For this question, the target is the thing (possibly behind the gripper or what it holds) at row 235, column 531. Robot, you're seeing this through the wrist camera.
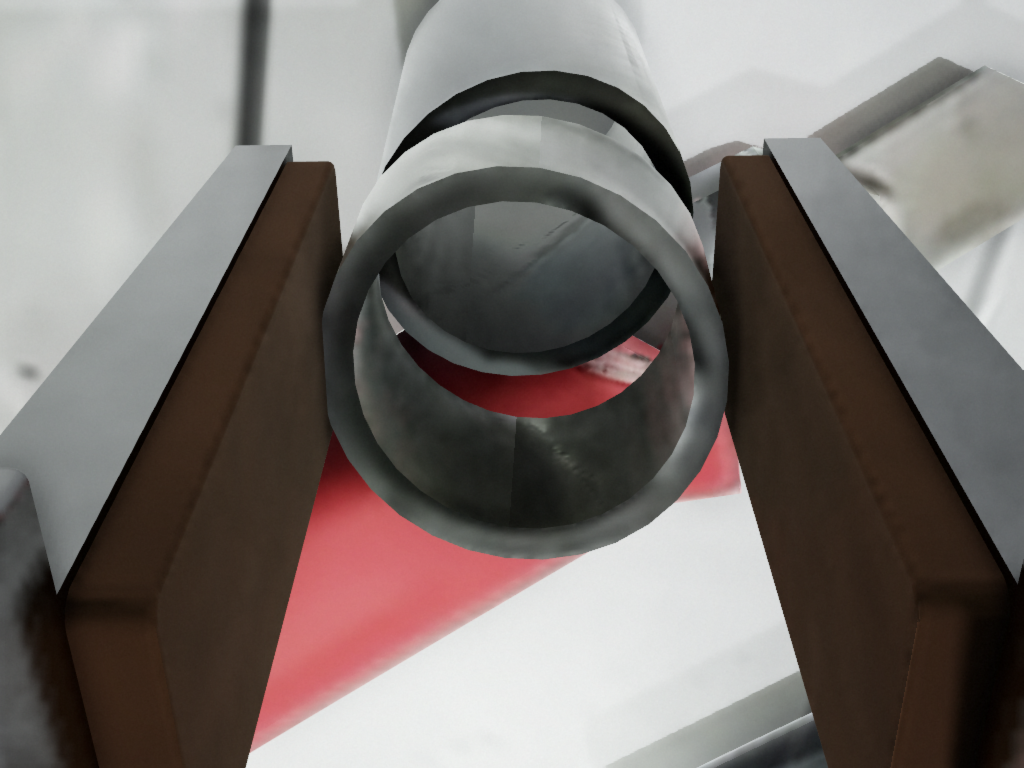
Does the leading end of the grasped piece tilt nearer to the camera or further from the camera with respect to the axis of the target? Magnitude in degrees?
8° further
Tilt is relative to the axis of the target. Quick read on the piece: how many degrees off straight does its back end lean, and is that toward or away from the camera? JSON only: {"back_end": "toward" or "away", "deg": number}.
{"back_end": "toward", "deg": 8}
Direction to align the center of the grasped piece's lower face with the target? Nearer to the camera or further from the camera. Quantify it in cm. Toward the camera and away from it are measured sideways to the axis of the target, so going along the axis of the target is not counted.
0.2 cm nearer
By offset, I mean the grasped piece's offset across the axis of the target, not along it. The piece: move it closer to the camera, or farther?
Closer
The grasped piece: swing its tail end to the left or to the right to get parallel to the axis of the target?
right
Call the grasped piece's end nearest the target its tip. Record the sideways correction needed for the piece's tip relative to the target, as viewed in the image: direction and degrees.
Left, 2°
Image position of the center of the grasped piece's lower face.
[527, 282]
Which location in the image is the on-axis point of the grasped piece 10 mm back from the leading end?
[527, 325]
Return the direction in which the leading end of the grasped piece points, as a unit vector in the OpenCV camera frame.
[0.02, -0.36, 0.93]
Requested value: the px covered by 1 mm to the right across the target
13.0
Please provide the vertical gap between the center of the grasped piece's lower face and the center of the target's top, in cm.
0.5
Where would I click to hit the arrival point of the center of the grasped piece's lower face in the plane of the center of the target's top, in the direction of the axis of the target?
[524, 258]
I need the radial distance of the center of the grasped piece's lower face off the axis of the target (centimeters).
0.2
